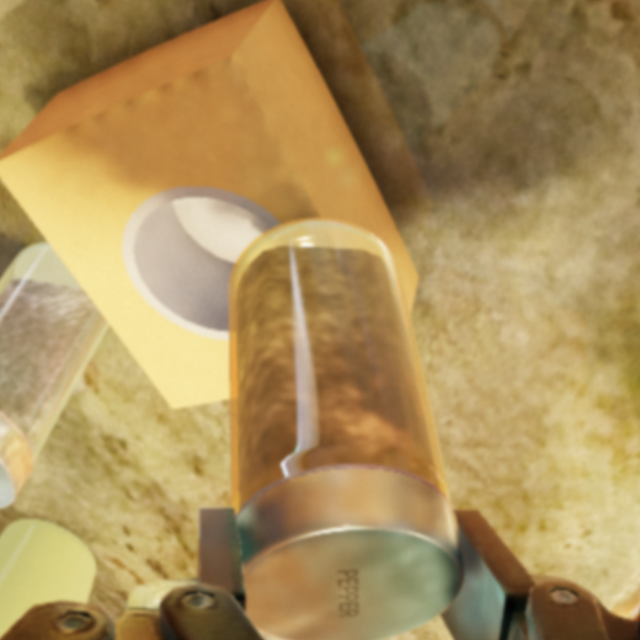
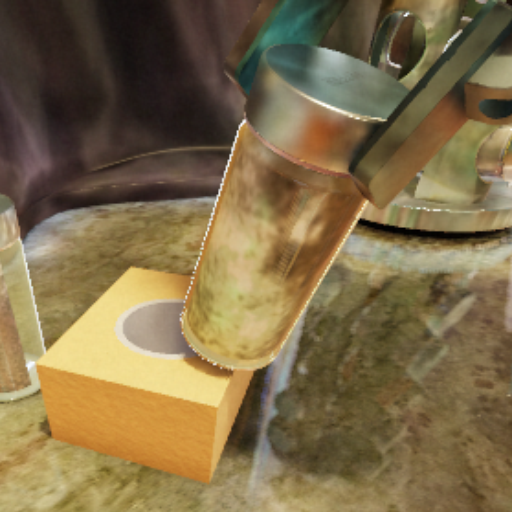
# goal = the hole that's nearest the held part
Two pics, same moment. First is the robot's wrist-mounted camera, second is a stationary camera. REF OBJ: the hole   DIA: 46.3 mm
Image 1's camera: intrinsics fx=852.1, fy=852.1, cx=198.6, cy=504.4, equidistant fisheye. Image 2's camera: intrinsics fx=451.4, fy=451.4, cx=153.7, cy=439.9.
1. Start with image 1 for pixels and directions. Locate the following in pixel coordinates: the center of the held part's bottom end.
[314, 283]
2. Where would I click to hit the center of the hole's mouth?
[213, 268]
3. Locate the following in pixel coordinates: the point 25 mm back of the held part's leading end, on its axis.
[322, 348]
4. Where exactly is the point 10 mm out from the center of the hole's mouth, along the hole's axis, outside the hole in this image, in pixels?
[201, 290]
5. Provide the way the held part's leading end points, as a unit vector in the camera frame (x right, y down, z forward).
[0.02, -0.80, 0.60]
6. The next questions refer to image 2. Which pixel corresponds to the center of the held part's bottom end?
[229, 334]
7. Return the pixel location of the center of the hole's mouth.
[171, 326]
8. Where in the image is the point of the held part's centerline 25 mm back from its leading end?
[250, 287]
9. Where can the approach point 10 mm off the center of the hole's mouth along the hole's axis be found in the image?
[172, 306]
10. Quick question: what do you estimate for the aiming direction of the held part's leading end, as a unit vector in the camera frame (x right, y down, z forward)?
[-0.19, 0.53, 0.83]
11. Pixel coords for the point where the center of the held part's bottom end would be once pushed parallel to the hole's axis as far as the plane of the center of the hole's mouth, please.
[227, 347]
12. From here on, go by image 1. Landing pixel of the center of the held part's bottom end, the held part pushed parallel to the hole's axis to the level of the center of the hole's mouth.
[319, 268]
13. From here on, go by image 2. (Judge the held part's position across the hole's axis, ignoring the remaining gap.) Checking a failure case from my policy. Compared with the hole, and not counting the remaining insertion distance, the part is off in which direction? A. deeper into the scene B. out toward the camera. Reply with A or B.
B
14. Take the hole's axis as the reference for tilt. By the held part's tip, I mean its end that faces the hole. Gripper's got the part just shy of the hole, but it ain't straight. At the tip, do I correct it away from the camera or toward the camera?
Toward
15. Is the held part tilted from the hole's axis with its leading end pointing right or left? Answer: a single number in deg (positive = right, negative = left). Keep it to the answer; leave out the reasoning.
-13
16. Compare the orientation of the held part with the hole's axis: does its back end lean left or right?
right
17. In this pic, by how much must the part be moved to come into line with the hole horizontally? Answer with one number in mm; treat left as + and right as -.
+25.6 mm
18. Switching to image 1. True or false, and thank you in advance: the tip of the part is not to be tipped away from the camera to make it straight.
True
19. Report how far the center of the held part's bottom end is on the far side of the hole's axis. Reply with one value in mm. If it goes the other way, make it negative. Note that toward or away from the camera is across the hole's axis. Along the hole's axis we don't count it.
-14.8
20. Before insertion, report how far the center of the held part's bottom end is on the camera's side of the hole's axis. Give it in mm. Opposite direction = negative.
14.8
